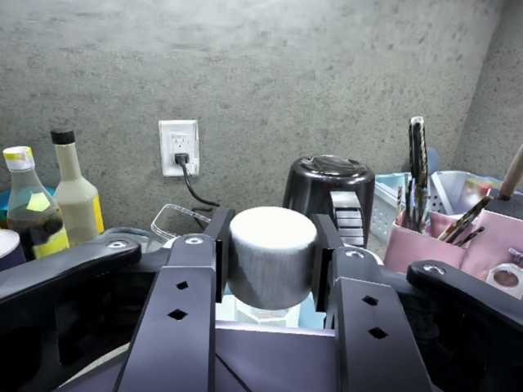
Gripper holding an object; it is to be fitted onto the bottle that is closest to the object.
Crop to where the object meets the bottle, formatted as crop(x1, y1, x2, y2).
crop(190, 210, 350, 370)
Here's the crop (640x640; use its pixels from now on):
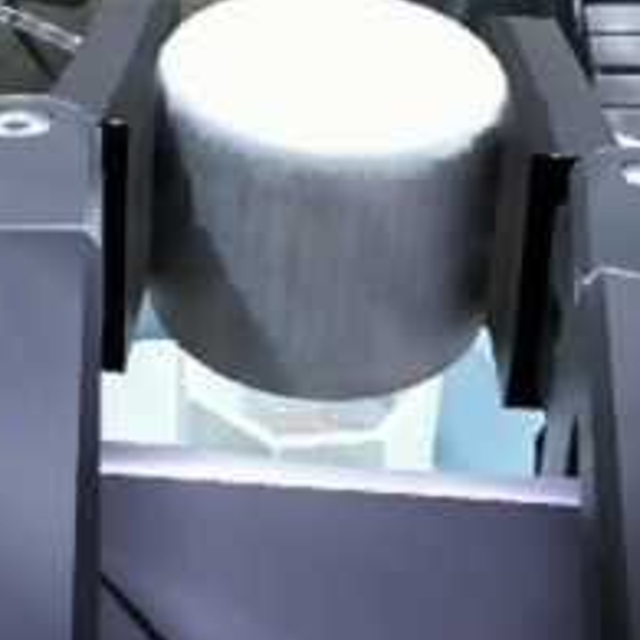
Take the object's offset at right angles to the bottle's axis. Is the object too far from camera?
No
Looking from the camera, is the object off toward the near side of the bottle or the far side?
Near side
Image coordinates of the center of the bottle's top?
(308, 347)
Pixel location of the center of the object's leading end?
(316, 280)
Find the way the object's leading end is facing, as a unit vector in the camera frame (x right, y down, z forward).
[-0.06, 0.91, 0.42]
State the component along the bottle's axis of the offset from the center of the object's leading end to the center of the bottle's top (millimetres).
10.6 mm
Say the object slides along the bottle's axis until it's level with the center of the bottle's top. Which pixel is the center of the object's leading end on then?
(309, 366)
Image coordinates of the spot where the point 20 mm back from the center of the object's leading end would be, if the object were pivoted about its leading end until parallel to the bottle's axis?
(330, 98)
